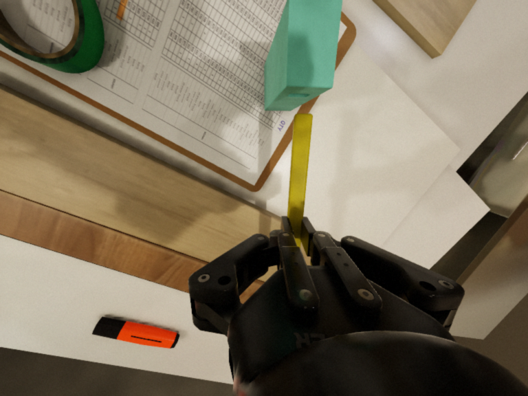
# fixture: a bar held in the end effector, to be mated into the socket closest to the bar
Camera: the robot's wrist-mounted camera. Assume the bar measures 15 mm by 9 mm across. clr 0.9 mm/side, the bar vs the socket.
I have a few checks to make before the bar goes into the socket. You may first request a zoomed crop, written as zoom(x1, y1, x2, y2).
zoom(250, 80, 350, 180)
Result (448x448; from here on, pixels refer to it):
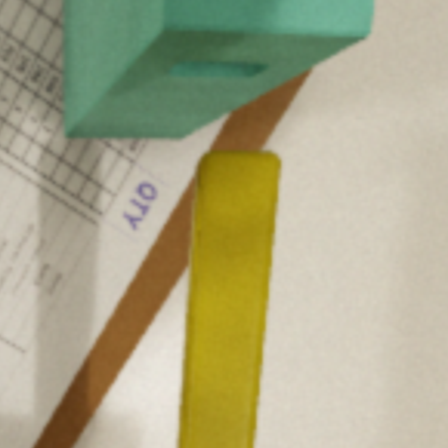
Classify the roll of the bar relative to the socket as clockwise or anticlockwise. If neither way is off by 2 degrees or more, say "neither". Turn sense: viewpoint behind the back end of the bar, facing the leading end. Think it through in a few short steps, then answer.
Across its leading end, its midline runs from [199, 152] to [278, 153]
Matched to the socket, that would run from [200, 150] to [275, 155]
So it's rolled about 10° anticlockwise
=> Anticlockwise
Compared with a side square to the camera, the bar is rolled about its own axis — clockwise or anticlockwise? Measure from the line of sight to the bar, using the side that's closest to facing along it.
Clockwise
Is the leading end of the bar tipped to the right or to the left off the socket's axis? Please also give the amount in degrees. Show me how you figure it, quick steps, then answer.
Leading end at [238, 153]
50 mm back along its center line: [216, 422]
If it were straight, that would be at [221, 419]
The difference has a component of 4.3 px to the left
At about 4.99 px/mm, that's 4.3 / 4.99 = 0.9 mm
Its back end leans asin(0.9 / 50) = 1° that way, so its leading end points to the right
=> 1 degree right
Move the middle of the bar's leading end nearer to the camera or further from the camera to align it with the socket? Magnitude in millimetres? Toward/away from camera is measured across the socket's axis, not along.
Hard to tell from this view: somewhere between 6.0 mm nearer and 4.0 mm further. A closer look or another angle would help.
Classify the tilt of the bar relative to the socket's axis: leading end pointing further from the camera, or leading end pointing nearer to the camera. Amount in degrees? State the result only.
4 degrees further
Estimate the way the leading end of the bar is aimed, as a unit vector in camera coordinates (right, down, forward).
[0.02, -0.96, -0.27]
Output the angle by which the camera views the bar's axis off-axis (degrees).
79
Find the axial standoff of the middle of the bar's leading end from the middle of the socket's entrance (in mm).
13.4
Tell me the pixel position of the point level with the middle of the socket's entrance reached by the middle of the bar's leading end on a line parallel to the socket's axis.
[243, 71]
